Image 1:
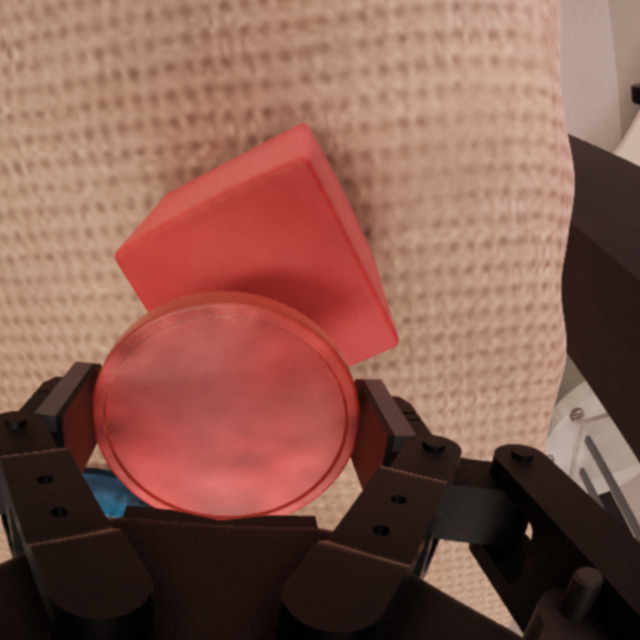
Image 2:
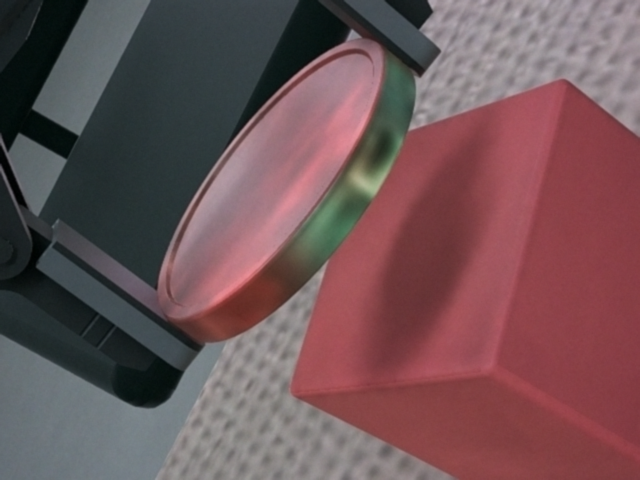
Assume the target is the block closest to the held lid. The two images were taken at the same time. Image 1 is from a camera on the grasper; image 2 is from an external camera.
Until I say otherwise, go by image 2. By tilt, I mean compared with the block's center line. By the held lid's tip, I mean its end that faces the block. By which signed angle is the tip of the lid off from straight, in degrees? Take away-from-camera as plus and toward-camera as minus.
-7°
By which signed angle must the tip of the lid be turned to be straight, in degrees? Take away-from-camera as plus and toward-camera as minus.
+7°
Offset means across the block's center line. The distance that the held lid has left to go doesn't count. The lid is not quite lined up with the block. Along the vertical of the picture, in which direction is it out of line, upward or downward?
Downward
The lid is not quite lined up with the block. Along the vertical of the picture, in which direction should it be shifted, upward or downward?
Upward
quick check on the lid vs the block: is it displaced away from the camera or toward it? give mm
toward the camera, 14.2 mm
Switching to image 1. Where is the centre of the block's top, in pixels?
(256, 302)
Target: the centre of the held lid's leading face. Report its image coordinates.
(225, 412)
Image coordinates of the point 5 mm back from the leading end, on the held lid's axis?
(225, 422)
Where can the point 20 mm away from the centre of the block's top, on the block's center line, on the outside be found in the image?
(250, 333)
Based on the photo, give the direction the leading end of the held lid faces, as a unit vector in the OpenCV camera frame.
[-0.01, -0.24, 0.97]
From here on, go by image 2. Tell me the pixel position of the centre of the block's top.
(416, 242)
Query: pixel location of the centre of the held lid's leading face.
(296, 198)
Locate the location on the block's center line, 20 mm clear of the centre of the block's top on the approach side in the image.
(350, 202)
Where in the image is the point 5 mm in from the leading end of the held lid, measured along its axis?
(278, 184)
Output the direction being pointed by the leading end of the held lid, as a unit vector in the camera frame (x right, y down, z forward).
[0.74, 0.57, 0.36]
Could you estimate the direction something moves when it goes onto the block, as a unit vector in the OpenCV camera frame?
[0.76, 0.45, 0.47]
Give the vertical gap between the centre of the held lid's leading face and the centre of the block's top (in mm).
39.1 mm
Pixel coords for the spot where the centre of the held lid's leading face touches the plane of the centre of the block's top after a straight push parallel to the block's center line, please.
(433, 280)
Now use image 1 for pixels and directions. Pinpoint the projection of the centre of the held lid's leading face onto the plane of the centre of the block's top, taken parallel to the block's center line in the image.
(241, 339)
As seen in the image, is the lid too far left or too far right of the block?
Too far left
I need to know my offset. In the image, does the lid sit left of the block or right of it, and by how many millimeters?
Left of it, 2.3 mm
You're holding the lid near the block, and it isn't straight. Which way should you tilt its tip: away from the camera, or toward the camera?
toward
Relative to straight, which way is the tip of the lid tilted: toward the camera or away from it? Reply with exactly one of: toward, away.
away
